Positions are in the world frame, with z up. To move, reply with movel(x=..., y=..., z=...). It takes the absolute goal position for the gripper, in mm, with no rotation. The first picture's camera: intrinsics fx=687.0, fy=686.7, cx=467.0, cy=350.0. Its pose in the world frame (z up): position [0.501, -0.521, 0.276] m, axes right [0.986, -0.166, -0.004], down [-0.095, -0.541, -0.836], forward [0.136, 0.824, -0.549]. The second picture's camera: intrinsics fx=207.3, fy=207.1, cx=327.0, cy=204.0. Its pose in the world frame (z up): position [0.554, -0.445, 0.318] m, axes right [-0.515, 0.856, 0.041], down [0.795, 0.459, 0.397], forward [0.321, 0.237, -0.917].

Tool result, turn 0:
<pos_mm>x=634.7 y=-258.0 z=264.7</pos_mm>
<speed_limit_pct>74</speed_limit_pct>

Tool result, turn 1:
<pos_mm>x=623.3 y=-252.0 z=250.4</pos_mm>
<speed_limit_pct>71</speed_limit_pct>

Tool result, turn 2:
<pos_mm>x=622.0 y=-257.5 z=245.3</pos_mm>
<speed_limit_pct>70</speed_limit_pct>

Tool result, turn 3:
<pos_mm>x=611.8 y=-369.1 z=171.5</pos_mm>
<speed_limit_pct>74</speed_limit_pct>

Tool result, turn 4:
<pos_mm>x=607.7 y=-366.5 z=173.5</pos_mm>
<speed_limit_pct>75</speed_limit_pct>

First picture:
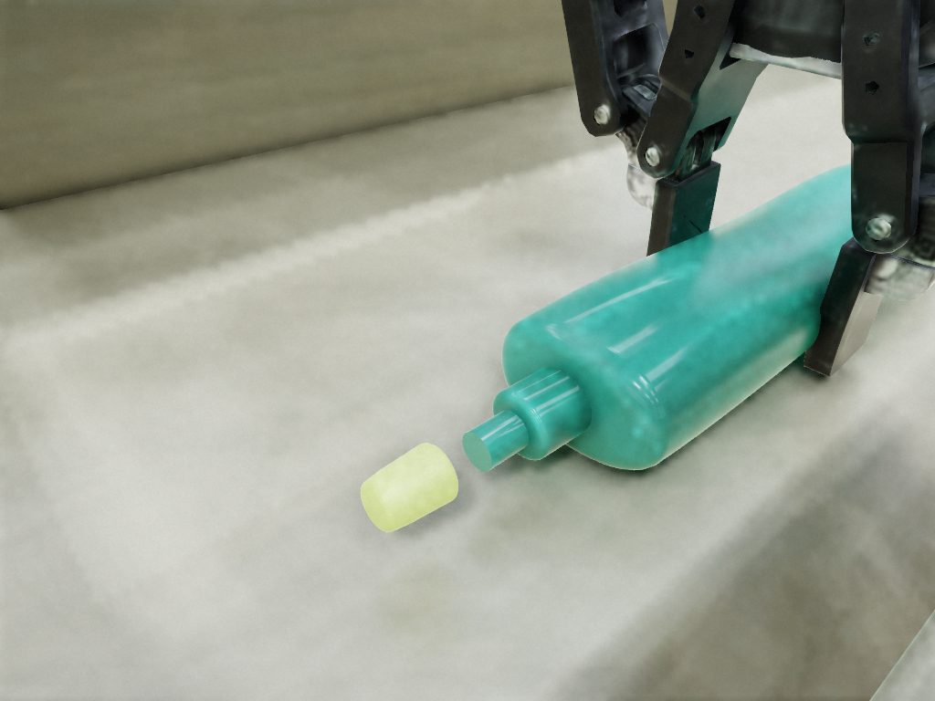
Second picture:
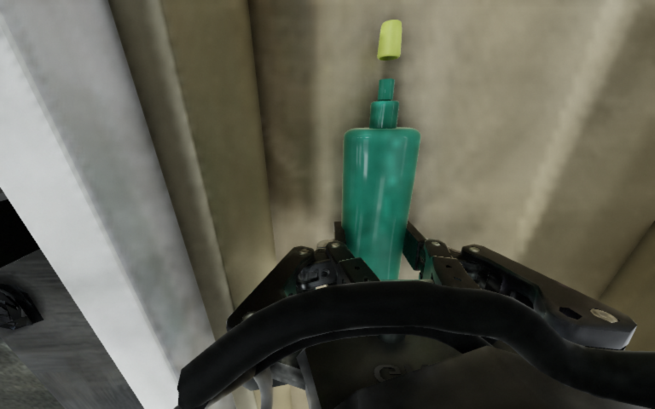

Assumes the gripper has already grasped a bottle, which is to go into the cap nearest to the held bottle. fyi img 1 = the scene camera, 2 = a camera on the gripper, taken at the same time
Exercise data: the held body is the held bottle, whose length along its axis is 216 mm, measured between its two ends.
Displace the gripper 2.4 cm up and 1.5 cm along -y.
movel(x=607.7, y=-381.5, z=197.5)

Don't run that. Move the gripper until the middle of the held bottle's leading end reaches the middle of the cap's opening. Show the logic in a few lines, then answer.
Now at x=607.7 y=-366.5 z=173.5
Move by x=-8.0 y=-5.7 z=1.7
x: 607.7 - 8.0 = 599.7
y: -366.5 - 5.7 = -372.2
z: 173.5 + 1.7 = 175.2
Final answer: movel(x=599.7, y=-372.2, z=175.2)

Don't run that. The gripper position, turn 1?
x=623.3 y=-252.0 z=250.4
